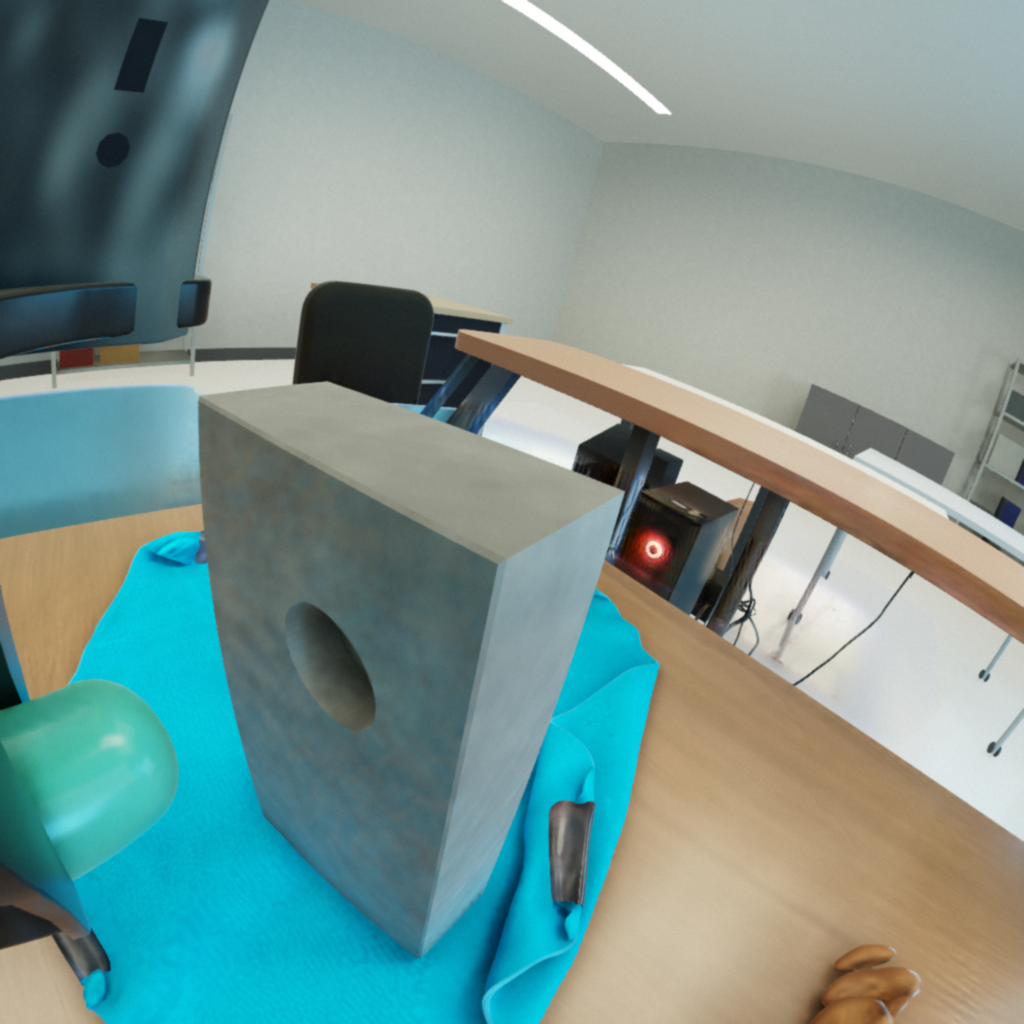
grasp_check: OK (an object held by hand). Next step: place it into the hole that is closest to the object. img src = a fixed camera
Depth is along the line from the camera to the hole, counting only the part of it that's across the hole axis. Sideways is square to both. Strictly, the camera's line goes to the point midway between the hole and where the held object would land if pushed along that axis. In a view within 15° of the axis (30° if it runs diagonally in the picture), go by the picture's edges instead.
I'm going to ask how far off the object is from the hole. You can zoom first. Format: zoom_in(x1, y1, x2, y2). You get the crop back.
zoom_in(0, 480, 530, 1010)
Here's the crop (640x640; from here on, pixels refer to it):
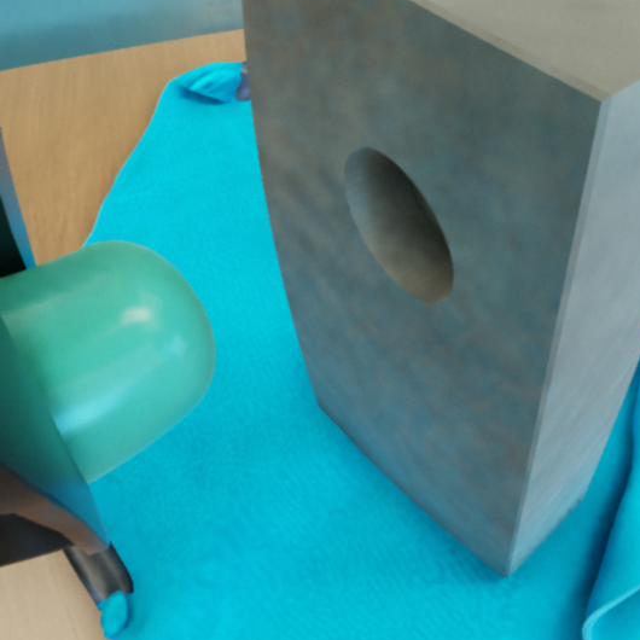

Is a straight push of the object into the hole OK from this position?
No. Swing the object's back end 8° toward the bottom of the picture and 4° toward the viewer, pivoting on its leading end. Move the object 1 mm toward the bottom of the picture and 2 mm toward the viewer. Then push it straight in.
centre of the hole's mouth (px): (394, 227)
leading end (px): (206, 313)
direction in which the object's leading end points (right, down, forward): [0.66, -0.15, 0.73]
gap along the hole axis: 28 mm
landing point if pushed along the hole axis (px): (383, 221)
